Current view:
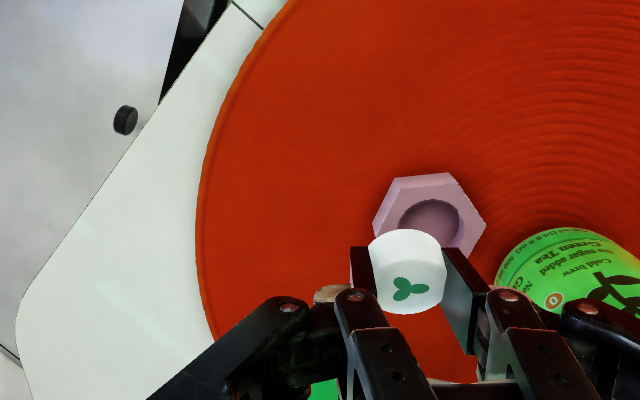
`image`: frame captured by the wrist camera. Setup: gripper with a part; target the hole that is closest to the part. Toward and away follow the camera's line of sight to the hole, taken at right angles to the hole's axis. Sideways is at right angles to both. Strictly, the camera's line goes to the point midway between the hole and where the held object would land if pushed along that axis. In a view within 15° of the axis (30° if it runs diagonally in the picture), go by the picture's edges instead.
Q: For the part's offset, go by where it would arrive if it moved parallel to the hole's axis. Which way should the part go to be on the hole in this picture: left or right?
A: right

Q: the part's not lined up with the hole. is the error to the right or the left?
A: to the left

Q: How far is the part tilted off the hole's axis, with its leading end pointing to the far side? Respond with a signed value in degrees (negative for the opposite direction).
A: -18

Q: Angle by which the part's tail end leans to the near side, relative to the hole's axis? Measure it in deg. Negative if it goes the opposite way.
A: -18

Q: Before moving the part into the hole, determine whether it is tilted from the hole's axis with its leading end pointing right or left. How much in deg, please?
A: Right, 7°

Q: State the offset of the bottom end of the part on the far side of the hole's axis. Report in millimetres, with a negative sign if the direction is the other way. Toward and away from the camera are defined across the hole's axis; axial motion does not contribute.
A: -12.6

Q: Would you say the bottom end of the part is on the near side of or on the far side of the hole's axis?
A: Near side

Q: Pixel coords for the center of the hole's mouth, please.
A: (430, 231)

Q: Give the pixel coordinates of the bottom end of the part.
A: (402, 257)

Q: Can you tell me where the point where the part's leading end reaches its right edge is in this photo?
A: (440, 245)

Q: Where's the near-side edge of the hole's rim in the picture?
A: (418, 202)

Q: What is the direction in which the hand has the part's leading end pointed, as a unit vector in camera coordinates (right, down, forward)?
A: [0.01, -0.60, 0.80]

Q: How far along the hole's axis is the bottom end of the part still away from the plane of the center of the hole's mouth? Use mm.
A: 39.5 mm

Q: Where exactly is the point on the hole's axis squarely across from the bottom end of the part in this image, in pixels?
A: (451, 269)

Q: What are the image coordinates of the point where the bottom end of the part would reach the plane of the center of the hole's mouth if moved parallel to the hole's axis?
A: (390, 221)
